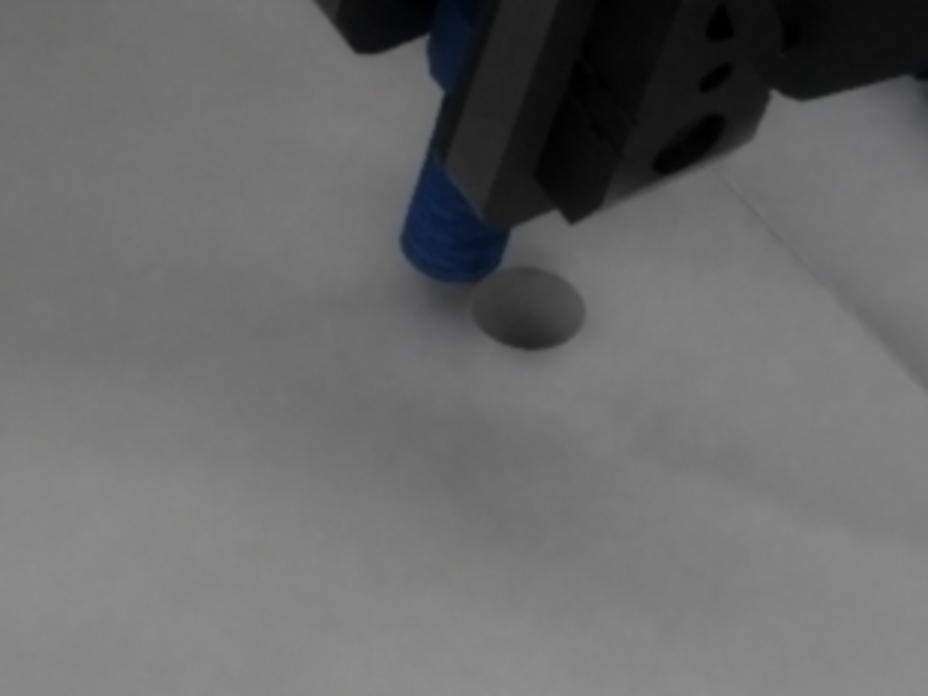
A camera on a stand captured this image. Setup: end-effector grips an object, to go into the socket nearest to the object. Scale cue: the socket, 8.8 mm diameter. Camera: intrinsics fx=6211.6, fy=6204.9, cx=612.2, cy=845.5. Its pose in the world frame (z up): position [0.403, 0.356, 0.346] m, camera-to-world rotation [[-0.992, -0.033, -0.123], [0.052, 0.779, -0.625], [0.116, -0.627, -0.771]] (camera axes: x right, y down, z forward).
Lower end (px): (451, 246)
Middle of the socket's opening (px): (527, 306)
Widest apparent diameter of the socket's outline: 114 px
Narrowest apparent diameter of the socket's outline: 81 px
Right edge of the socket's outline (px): (584, 314)
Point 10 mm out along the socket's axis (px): (541, 216)
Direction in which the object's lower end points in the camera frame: [-0.23, 0.58, 0.78]
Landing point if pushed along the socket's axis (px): (446, 279)

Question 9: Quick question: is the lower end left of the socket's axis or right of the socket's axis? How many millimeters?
6.6 mm left

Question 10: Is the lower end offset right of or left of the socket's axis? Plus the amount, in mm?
6.6 mm left

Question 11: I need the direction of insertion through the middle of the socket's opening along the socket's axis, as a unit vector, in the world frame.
[0.00, 0.00, -1.00]

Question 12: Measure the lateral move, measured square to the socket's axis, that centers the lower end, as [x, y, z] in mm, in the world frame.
[-6.3, 2.5, 0.0]

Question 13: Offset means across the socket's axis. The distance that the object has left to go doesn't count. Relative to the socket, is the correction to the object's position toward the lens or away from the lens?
Toward the lens

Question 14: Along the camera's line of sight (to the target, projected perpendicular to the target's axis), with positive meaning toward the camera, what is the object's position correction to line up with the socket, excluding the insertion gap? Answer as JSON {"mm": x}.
{"mm": 1.6}

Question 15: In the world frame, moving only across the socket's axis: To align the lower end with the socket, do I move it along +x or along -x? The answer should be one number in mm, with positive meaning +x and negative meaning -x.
-6.3

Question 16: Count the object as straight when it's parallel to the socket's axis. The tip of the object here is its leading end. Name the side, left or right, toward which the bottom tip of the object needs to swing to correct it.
right

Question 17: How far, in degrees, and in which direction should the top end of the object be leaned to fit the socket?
6.8° to the left

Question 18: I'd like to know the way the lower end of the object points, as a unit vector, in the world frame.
[0.11, -0.04, -0.99]

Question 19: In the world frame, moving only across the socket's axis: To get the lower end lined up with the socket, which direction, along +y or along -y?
+y
